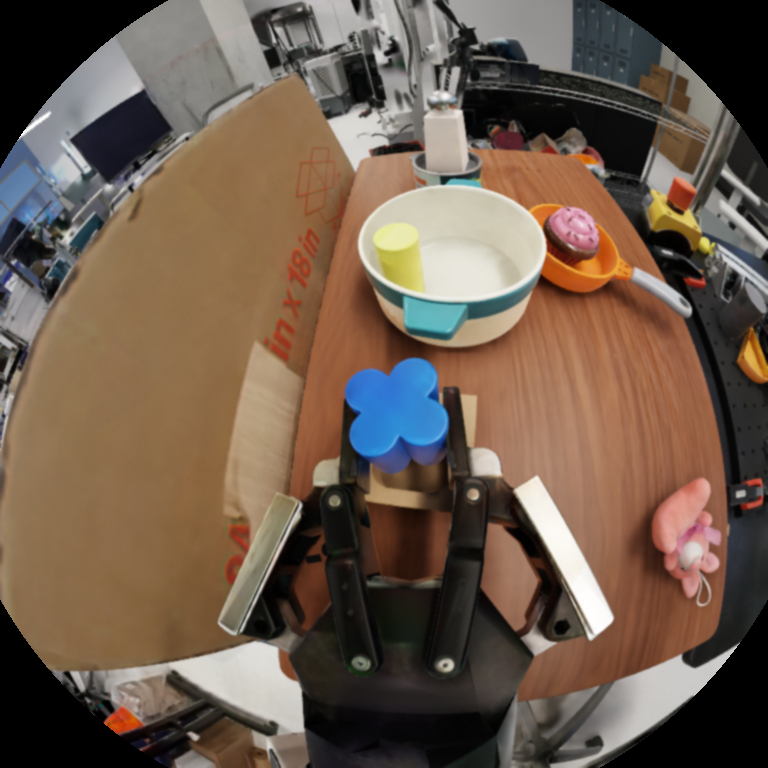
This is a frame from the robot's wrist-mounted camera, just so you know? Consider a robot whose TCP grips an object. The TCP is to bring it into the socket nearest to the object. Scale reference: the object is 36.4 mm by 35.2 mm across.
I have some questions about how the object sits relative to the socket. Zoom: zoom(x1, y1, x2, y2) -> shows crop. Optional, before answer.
zoom(320, 370, 500, 550)
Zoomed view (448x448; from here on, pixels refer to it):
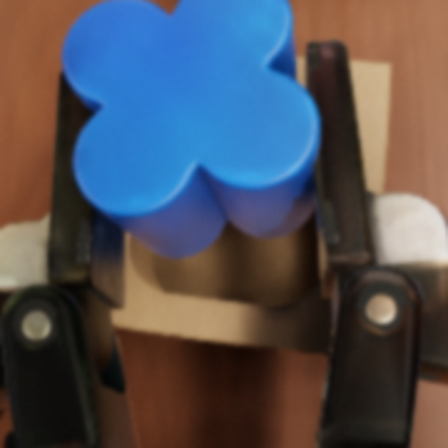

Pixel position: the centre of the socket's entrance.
(232, 205)

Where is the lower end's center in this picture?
(216, 160)

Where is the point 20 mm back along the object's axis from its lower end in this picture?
(202, 129)

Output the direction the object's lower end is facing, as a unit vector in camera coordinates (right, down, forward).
[0.19, 0.42, 0.89]

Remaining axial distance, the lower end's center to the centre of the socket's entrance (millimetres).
Unclear when looking along the axis: about 0 to 13 mm. A side view would help.

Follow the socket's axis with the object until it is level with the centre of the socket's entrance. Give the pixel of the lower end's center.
(219, 166)

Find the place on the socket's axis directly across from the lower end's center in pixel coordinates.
(230, 201)

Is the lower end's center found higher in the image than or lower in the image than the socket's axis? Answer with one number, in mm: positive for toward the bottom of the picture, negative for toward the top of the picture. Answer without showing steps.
-8

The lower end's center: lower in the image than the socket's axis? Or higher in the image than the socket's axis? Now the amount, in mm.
8 mm higher

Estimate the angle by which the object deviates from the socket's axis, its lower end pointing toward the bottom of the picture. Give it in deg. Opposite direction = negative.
+1

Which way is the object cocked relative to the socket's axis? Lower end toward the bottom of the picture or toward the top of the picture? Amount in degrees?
1 deg down

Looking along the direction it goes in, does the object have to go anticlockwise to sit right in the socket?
No

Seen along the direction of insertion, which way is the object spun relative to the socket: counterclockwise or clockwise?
It's spun counterclockwise.

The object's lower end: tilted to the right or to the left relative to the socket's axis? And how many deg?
0 deg

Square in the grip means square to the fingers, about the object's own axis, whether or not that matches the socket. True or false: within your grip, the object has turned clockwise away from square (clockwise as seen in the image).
False

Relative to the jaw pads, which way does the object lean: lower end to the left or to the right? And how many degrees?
0 deg
